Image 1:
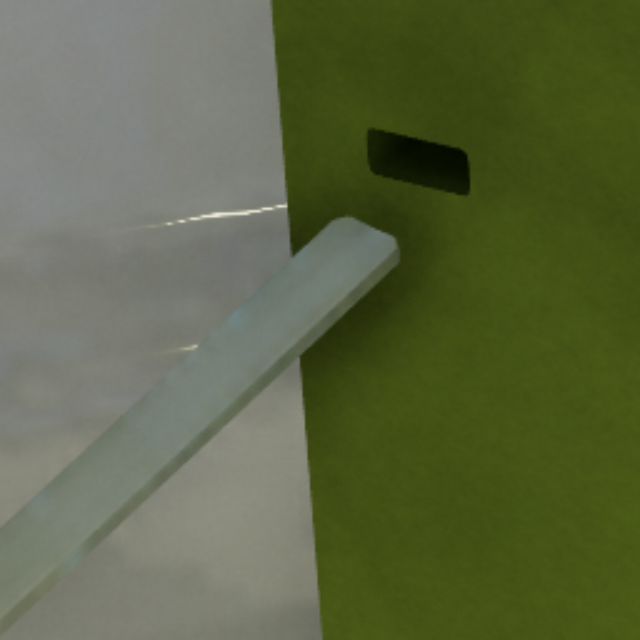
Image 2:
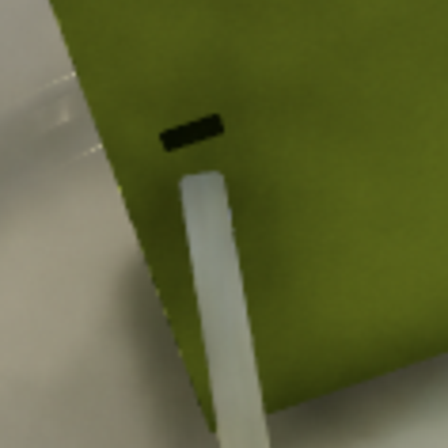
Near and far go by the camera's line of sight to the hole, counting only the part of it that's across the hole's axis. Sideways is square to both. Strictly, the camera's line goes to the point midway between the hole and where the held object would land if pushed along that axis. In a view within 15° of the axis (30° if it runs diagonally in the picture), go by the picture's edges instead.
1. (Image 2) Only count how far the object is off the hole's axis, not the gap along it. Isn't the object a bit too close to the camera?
No

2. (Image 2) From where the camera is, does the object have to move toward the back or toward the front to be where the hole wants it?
front

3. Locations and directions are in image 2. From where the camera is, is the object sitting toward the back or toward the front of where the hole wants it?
back

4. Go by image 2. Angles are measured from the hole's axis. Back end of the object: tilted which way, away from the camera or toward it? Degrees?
Away from the camera, 14°

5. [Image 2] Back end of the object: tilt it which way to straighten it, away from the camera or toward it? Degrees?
Toward the camera, 14°

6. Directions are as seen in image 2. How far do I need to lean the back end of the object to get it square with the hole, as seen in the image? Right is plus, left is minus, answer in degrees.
9°

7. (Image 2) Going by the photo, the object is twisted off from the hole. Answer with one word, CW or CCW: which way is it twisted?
CW

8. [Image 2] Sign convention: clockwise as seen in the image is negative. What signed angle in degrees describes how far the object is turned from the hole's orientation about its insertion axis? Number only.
-6
